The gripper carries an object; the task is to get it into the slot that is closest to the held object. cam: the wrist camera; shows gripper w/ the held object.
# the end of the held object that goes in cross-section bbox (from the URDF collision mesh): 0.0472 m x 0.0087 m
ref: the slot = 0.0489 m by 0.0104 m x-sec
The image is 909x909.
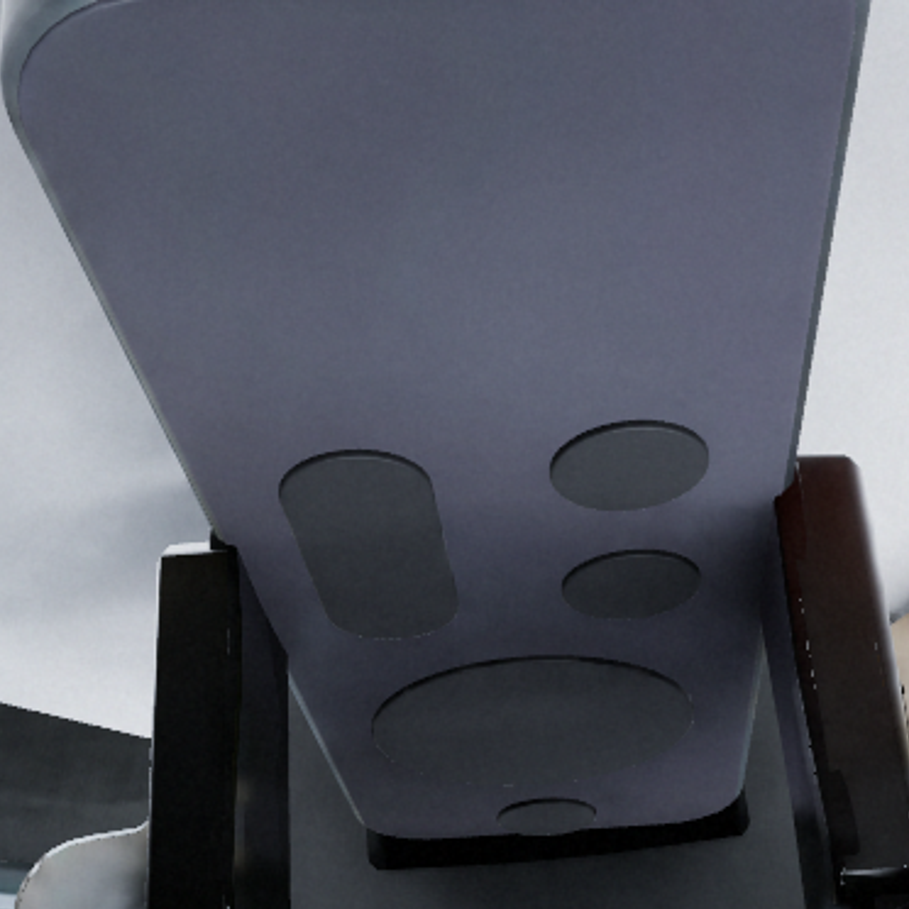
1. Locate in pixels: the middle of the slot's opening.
[553, 822]
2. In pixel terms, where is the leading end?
[548, 804]
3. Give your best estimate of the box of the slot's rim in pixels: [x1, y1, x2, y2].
[365, 768, 749, 869]
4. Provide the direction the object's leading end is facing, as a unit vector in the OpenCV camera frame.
[0.17, 0.35, 0.92]
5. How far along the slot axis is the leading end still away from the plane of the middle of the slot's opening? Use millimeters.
3.9 mm
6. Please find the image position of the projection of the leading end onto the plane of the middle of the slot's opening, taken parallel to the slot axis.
[550, 817]
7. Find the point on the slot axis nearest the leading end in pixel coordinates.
[551, 809]
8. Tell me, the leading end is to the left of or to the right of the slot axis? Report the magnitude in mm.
left, 0.2 mm
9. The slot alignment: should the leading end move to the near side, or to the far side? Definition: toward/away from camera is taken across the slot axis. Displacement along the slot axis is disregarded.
near side
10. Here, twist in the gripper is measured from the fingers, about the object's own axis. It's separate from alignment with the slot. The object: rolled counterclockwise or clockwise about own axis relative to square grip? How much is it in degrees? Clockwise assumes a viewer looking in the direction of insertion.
clockwise, 2°
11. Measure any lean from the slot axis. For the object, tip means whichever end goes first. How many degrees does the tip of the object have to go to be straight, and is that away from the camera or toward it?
6°, toward the camera
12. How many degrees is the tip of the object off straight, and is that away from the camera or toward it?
6°, away from the camera
